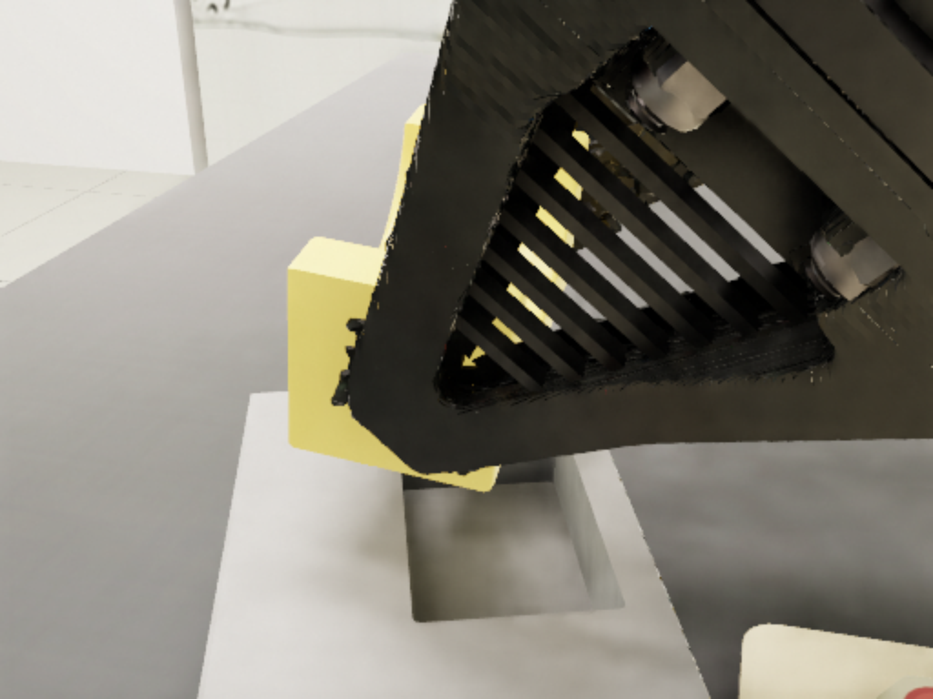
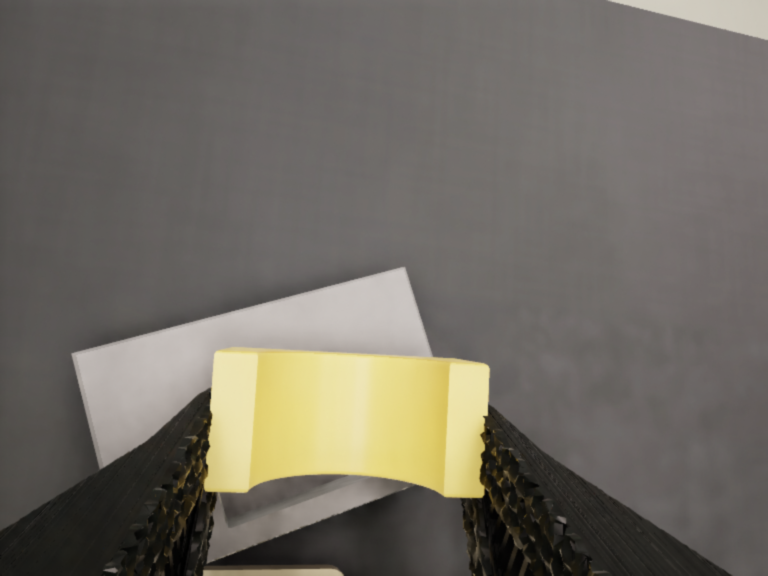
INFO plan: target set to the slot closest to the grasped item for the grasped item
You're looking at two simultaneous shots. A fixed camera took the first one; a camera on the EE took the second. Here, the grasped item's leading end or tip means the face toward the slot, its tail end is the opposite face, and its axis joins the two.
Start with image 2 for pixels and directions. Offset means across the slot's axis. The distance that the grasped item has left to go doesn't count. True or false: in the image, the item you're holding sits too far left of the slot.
False
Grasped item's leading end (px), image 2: (342, 409)
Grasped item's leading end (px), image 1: (444, 354)
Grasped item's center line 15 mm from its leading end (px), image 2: (347, 417)

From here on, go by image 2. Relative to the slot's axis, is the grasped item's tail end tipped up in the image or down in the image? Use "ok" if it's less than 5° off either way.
Down

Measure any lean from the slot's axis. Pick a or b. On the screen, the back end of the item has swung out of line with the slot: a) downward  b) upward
a

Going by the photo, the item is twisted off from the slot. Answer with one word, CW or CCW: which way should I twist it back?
CCW

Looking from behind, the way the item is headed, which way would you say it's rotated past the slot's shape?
Clockwise.
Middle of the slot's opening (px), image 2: (316, 440)
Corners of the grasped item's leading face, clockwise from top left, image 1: (409, 251), (567, 283), (491, 493), (285, 445)
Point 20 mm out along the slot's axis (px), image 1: (495, 385)
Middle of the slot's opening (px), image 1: (495, 496)
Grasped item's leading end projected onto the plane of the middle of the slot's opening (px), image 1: (447, 481)
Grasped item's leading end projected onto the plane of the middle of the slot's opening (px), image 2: (327, 409)

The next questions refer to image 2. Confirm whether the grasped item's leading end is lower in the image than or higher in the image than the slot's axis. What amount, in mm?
9 mm higher

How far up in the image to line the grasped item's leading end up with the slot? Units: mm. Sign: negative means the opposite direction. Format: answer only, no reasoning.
-9
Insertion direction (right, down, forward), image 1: [0.01, 0.90, 0.43]
